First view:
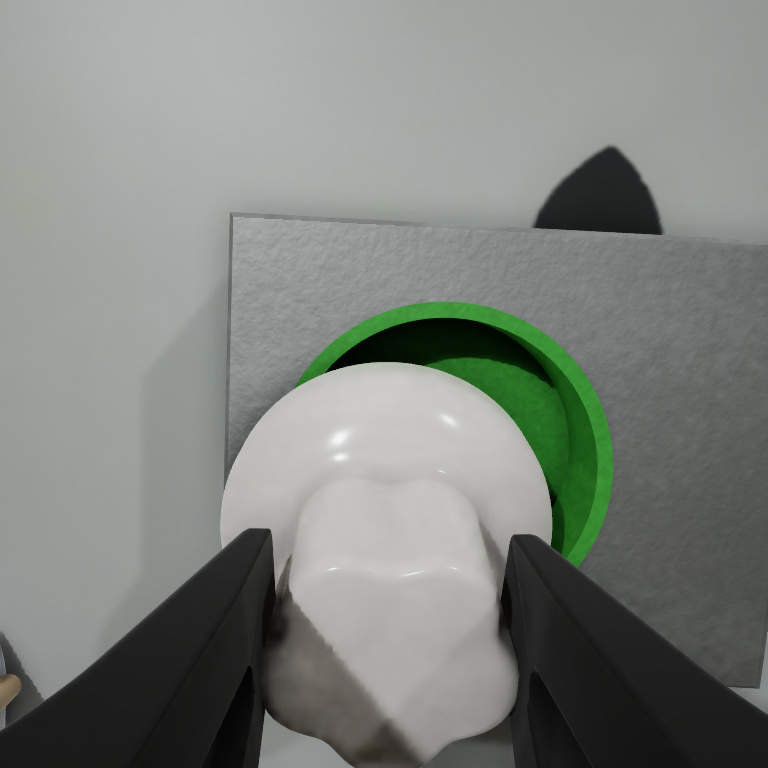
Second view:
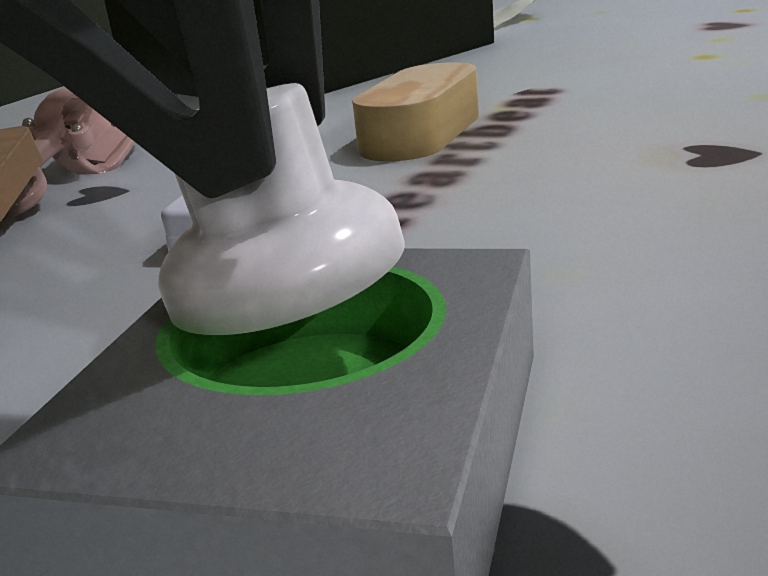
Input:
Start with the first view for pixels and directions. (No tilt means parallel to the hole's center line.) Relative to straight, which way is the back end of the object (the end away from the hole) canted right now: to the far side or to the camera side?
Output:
Far side
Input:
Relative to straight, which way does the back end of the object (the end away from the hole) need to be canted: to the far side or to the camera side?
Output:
Camera side
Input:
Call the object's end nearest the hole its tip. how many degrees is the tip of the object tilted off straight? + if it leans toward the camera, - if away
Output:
+10°
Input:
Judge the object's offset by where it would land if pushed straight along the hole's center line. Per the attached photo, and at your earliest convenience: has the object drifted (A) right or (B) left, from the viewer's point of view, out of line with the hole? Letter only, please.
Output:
B
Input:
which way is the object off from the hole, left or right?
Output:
left
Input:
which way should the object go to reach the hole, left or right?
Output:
right
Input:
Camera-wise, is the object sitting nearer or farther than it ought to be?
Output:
farther
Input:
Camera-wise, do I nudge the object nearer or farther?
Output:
nearer
